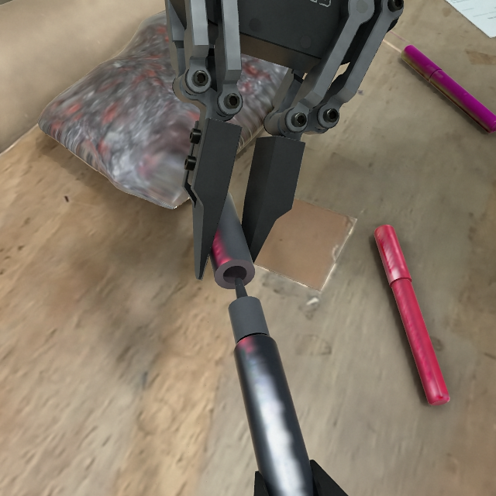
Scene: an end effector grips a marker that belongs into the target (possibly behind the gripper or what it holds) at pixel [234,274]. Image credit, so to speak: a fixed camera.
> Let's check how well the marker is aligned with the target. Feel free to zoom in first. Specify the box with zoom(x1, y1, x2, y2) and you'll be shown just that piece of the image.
zoom(180, 240, 280, 340)
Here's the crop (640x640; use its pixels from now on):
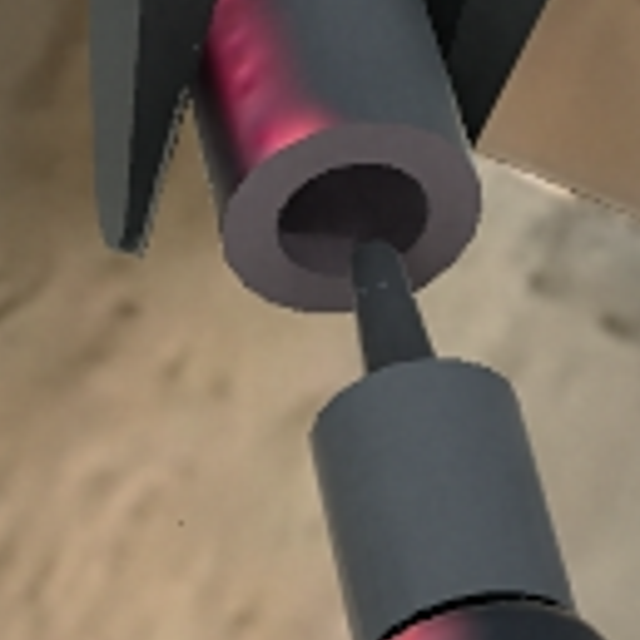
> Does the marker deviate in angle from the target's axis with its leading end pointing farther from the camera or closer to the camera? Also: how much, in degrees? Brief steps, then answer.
Leading end at (371,254)
20 mm back along its center line: (442,540)
If it were straight, that would be at (444,521)
The difference has a component of 18.9 px farther from the camera
At about 11.97 px/mm, that's 18.9 / 11.97 = 1.6 mm
Its tail end leans asin(1.6 / 20) = 5° that way, so its leading end points closer to the camera
So: closer, 5 deg
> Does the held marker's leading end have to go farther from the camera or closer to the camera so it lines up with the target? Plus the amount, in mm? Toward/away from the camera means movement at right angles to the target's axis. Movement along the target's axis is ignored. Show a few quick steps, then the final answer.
Leading end at (371,254), target at (353,220)
Gap along the axis ≈ 3.1 mm
Pushed straight in, it lands at (361,217)
Its miss has a component of 0.9 px closer to the camera
Scale that way ≈ 12.12 px/mm
Offset = 0.9 / 12.12 = 0.1 mm
So: farther, 0.1 mm
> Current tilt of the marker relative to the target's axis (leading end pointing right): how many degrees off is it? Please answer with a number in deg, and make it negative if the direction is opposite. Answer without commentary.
1
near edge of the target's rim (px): (338,166)
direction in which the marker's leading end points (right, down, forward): [-0.20, -0.71, 0.67]
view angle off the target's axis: 46 deg
